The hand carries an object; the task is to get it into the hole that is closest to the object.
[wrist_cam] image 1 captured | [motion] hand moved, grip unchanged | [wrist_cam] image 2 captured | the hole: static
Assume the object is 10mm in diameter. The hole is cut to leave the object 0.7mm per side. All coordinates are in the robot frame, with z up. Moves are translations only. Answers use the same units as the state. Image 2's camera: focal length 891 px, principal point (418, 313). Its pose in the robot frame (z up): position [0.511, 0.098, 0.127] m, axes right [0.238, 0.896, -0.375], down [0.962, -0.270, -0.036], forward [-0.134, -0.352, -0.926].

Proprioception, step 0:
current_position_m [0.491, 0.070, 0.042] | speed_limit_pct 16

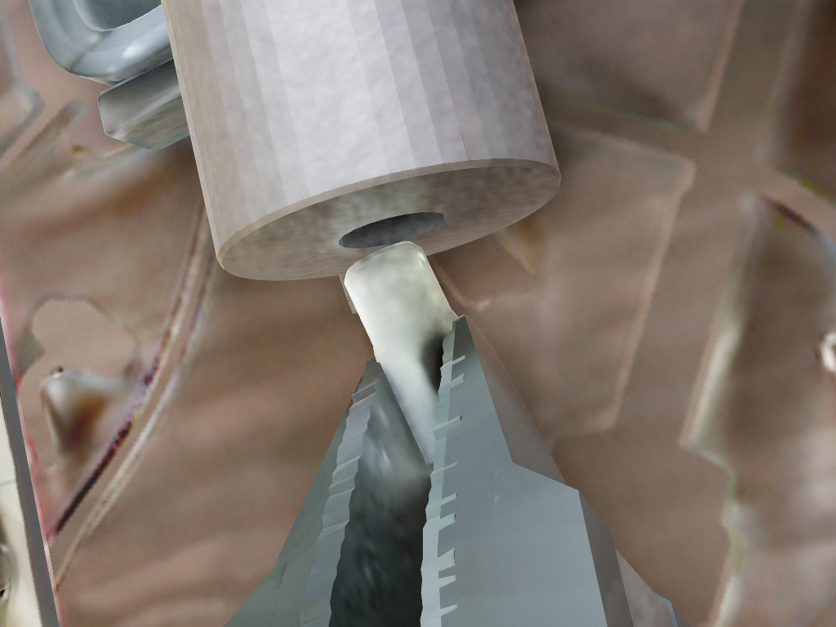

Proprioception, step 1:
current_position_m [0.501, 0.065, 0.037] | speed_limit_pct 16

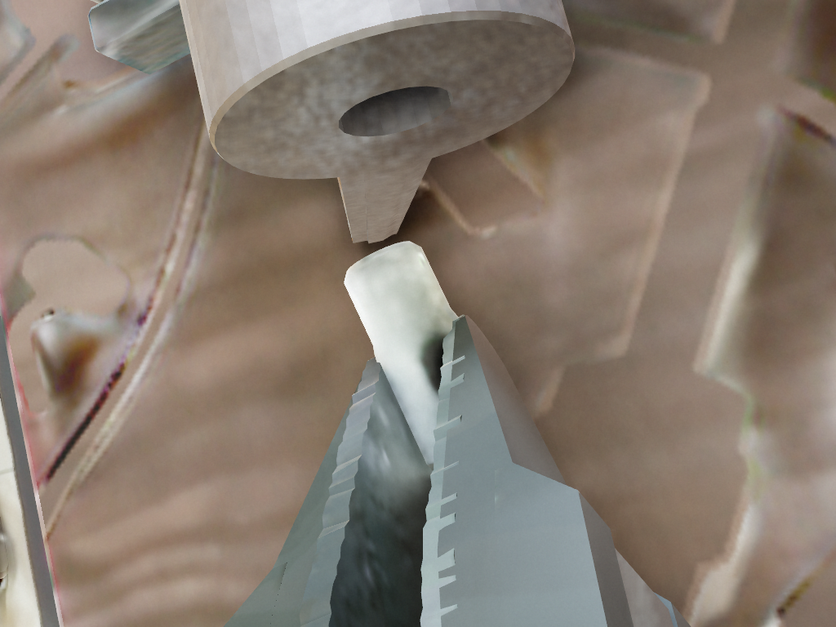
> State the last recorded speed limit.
16%
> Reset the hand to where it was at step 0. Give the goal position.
[0.491, 0.070, 0.042]
